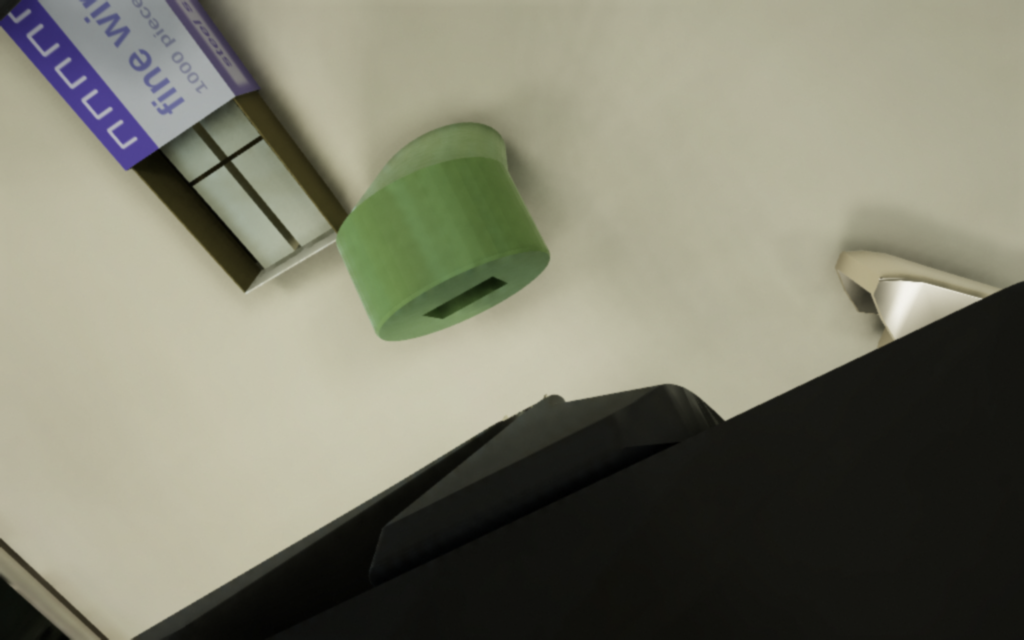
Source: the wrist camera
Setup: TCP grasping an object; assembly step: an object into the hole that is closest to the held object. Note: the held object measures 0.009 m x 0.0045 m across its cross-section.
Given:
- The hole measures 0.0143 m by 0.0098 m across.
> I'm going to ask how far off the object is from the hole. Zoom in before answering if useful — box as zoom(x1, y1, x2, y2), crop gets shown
zoom(330, 230, 580, 480)
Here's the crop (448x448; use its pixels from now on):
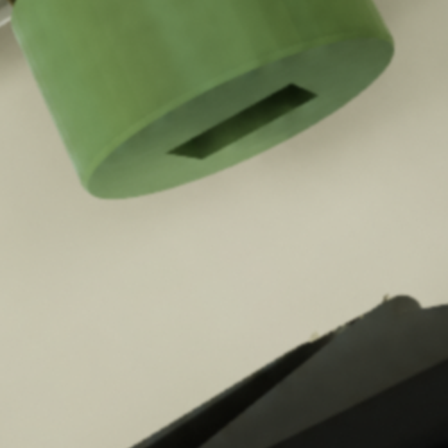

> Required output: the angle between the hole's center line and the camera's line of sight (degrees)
76

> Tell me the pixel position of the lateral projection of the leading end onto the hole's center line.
(339, 321)

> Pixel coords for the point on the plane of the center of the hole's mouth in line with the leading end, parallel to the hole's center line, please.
(256, 128)

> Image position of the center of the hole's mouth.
(244, 123)

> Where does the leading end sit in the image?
(347, 318)

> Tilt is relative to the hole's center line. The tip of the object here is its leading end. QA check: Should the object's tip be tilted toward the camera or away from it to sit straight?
The tip should be tilted 11° away from the camera.

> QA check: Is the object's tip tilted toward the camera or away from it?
The tip is tilted 11° toward the camera.

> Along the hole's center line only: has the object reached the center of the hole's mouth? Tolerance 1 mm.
no

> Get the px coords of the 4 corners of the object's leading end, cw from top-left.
(312, 333), (388, 293), (385, 303), (305, 344)

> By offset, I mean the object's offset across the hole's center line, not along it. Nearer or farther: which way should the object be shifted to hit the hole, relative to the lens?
Nearer

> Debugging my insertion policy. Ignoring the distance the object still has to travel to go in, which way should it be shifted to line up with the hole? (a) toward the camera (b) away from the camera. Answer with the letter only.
a

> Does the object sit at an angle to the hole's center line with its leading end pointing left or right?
left

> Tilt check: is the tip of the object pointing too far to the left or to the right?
left

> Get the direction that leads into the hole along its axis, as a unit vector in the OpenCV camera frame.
[-0.43, -0.88, 0.17]

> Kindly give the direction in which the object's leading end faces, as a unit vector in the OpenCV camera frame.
[-0.48, -0.87, -0.02]

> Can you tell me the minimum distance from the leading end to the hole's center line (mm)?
4.2
